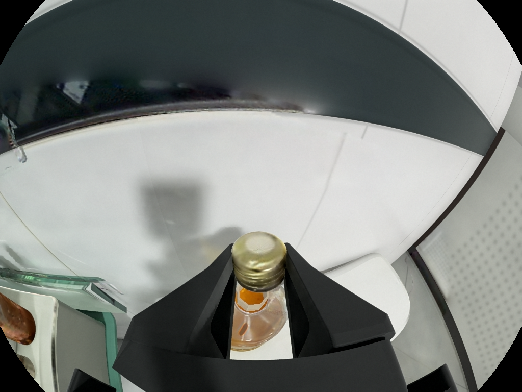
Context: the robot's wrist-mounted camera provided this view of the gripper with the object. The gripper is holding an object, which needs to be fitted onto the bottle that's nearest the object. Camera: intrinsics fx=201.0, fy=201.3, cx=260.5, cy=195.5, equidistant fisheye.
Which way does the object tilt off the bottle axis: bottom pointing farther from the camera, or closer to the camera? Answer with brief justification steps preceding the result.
Bottom at [259, 270]
10 mm back along its center line: [259, 259]
If it were straight, that would be at [262, 263]
The difference has a component of 2.5 px farther from the camera
At about 1.67 px/mm, that's 2.5 / 1.67 = 1.5 mm
Its tail end leans asin(1.5 / 10) = 9° that way, so its bottom points closer to the camera
Final answer: Closer

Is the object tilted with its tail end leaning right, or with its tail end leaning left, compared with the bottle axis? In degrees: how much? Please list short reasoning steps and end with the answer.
Bottom at [259, 270]
10 mm back along its center line: [259, 259]
If it were straight, that would be at [262, 263]
The difference has a component of 3.3 px left
At about 1.91 px/mm, that's 3.3 / 1.91 = 1.7 mm
Its tail end leans asin(1.7 / 10) = 10° that way, so its bottom points right
Final answer: Left, 10°

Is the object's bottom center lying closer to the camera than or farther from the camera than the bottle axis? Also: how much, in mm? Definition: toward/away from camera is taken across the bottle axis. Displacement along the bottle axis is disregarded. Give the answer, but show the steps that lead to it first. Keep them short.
Bottom at [259, 270], bottle at [252, 291]
Gap along the axis ≈ 34.1 mm
Pushed straight on, it lands at [253, 289]
Its miss has a component of 2.2 px farther from the camera
Scale that way ≈ 1.3 px/mm
Offset = 2.2 / 1.3 = 1.7 mm
Final answer: Farther, 1.7 mm

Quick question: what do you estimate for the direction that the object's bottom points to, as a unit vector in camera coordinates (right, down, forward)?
[-0.01, 0.83, 0.55]

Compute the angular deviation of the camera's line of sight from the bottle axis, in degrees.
19°

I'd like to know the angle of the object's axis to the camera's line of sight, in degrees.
35°

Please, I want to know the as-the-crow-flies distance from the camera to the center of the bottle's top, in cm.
14.6 cm

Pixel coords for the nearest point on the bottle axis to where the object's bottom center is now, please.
[259, 273]
